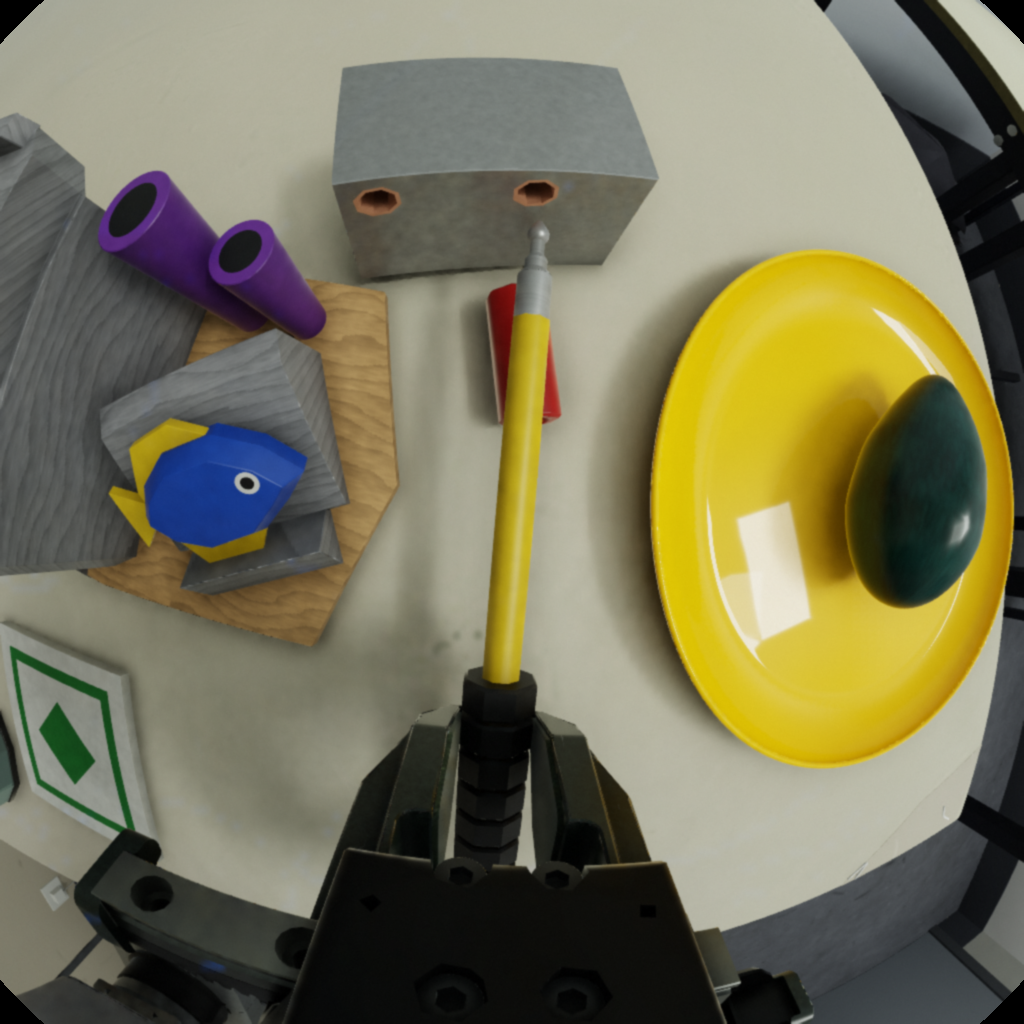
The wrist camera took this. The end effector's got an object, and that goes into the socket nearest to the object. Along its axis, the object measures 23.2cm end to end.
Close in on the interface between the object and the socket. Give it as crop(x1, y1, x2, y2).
crop(450, 130, 630, 310)
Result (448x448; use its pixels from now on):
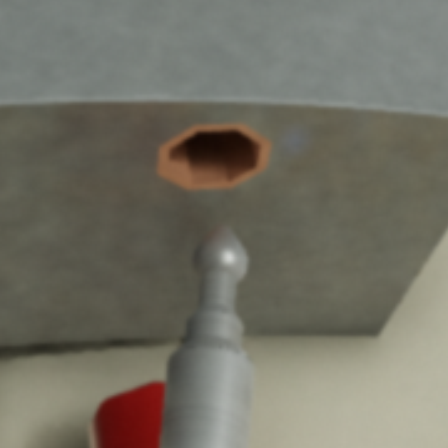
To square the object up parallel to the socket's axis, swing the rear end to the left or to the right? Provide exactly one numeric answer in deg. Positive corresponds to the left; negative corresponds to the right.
-12
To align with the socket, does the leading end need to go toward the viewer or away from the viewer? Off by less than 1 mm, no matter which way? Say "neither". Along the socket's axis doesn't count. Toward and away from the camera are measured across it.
Toward
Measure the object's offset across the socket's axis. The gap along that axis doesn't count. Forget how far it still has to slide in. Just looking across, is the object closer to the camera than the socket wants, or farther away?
farther away
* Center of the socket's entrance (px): (214, 157)
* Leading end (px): (222, 228)
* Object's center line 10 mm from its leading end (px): (216, 304)
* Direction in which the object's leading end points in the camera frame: [0.09, -1.00, -0.02]
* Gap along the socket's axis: 8.3 mm
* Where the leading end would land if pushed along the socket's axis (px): (212, 170)
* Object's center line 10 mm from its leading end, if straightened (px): (236, 303)
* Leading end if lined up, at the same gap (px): (225, 215)
